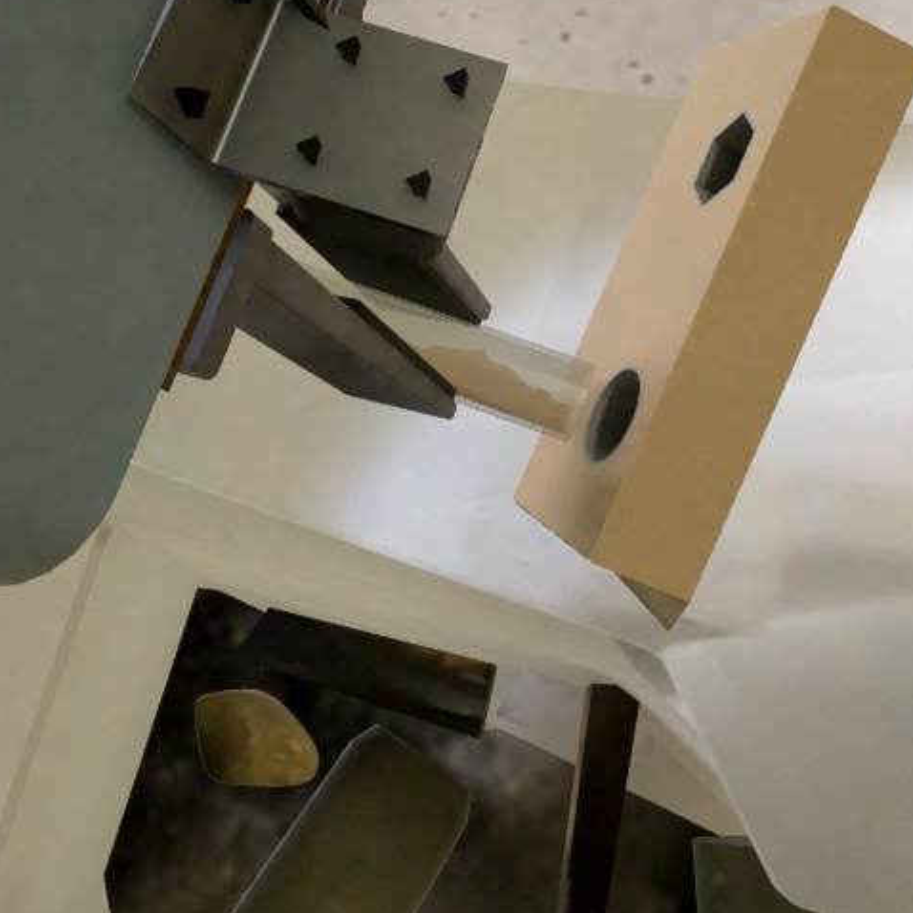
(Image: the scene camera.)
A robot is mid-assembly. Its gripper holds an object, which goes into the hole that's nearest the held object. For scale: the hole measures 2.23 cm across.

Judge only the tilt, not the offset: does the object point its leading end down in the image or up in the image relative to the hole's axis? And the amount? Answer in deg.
Up, 4°

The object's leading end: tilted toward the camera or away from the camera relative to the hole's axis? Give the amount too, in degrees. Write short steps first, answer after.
If it were straight, the object would be seen about 69° from end-on
It's seen about 83° from end-on
Its rear end leans 83 - 69 = 14° away from the camera, so its leading end points toward the camera
So: Toward, 14°

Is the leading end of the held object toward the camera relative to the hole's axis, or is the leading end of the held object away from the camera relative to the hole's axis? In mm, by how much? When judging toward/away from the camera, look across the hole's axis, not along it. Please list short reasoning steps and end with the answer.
Leading end at (580, 403), hole at (611, 415)
Gap along the axis ≈ 3.7 mm
Pushed straight in, it lands at (594, 408)
Its miss has a component of 18.4 px away from the camera
Scale that way ≈ 1.7 px/mm
Offset = 18.4 / 1.7 = 10.8 mm
So: Away, 10.8 mm
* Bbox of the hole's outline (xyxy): [585, 368, 639, 461]
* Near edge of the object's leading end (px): (585, 405)
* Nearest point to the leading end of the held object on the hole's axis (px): (597, 408)
